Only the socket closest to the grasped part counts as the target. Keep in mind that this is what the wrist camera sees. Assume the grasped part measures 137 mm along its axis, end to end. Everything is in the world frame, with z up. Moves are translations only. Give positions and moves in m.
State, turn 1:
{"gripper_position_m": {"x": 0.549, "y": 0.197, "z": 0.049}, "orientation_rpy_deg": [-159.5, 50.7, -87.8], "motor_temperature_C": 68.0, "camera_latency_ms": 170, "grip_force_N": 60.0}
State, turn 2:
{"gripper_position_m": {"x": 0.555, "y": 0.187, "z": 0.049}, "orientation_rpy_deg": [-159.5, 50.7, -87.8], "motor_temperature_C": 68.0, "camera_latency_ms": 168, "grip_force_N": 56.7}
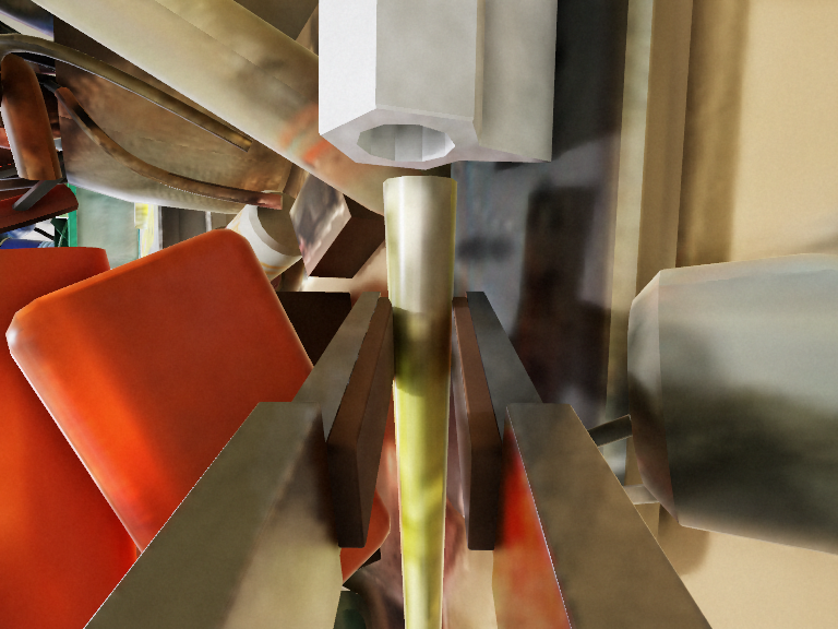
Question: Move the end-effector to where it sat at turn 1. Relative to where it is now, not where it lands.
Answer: {"x": -0.006, "y": 0.010, "z": 0.000}
